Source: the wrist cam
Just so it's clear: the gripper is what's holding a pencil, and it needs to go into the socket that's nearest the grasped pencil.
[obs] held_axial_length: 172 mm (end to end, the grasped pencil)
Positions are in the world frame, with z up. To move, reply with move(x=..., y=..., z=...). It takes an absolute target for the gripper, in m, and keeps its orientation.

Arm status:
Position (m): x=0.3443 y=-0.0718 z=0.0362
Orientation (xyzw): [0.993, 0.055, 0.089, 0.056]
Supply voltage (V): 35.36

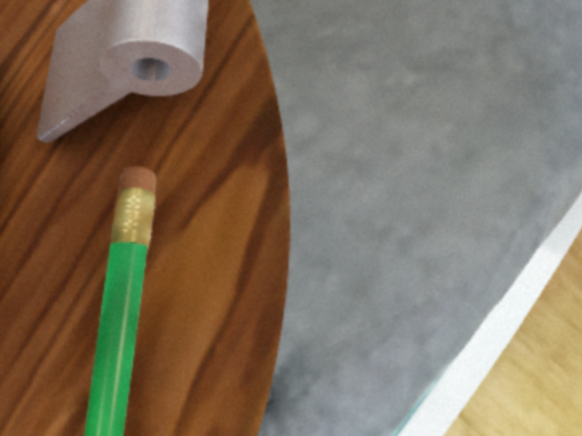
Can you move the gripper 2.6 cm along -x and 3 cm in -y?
move(x=0.3183, y=-0.1018, z=0.0362)
